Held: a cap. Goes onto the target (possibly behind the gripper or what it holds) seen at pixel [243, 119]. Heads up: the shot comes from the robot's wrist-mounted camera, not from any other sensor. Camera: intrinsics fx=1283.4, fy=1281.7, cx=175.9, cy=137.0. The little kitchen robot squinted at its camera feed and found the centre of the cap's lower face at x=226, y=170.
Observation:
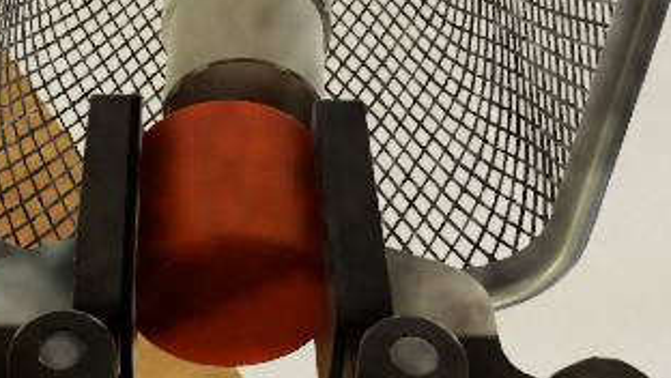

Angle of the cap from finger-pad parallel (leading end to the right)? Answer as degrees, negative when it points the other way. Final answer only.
-0.2
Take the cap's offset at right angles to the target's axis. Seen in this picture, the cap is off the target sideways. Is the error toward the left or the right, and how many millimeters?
Toward the left, 2.0 mm
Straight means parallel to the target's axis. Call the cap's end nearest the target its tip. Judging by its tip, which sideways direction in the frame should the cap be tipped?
Right
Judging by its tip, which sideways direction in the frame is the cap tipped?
Left
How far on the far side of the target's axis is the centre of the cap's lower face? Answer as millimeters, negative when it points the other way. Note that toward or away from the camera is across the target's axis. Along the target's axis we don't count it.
0.9
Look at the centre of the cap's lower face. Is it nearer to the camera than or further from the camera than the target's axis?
Further
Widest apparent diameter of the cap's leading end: 194 px
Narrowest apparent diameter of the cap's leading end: 134 px
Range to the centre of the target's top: 18.5 cm
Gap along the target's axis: 9.4 mm
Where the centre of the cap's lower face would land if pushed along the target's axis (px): x=228, y=123
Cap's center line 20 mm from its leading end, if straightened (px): x=221, y=281
